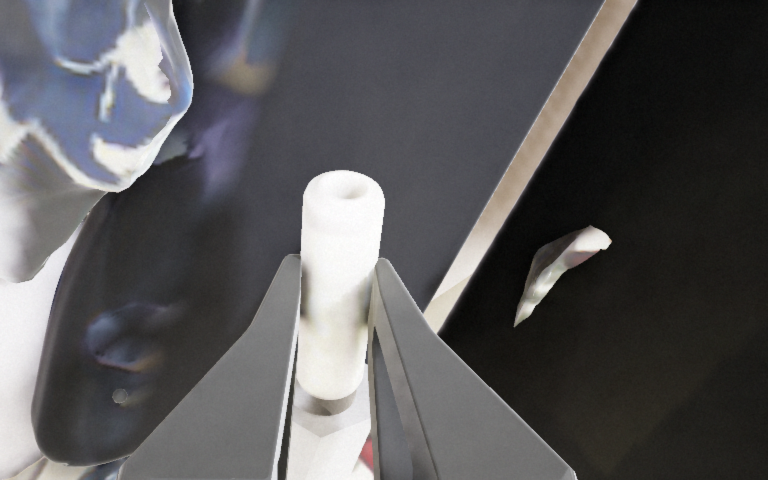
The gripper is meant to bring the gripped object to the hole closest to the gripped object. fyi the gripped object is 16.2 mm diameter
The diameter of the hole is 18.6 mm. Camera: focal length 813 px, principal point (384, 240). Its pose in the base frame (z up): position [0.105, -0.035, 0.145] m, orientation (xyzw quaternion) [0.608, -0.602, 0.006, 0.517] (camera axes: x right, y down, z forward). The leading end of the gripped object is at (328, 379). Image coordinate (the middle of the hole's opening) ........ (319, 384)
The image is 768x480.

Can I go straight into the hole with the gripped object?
Not yet. Tilt the gripped object's tail end 10° right and 2° farther from the camera, pivoting on its leading end. Shift the gripped object 1.7 mm left. Then slide it straight in.
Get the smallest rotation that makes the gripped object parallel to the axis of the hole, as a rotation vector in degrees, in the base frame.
[0, -7, -8]
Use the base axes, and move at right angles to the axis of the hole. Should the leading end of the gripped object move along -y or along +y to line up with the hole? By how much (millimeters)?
1.3 mm +y
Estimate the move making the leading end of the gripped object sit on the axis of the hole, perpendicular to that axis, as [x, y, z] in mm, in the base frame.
[0.0, 1.3, -1.1]
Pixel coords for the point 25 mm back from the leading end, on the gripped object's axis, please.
(335, 305)
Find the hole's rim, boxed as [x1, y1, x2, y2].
[281, 355, 356, 415]
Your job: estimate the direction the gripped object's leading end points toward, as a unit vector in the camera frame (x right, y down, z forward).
[-0.10, 0.76, 0.64]
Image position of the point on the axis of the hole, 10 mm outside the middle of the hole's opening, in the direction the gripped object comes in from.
(329, 357)
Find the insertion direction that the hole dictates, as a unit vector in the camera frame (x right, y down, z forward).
[-0.27, 0.74, 0.62]
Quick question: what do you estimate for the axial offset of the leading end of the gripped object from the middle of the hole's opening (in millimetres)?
2.5
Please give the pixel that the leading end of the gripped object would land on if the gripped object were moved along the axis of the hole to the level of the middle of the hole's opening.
(326, 385)
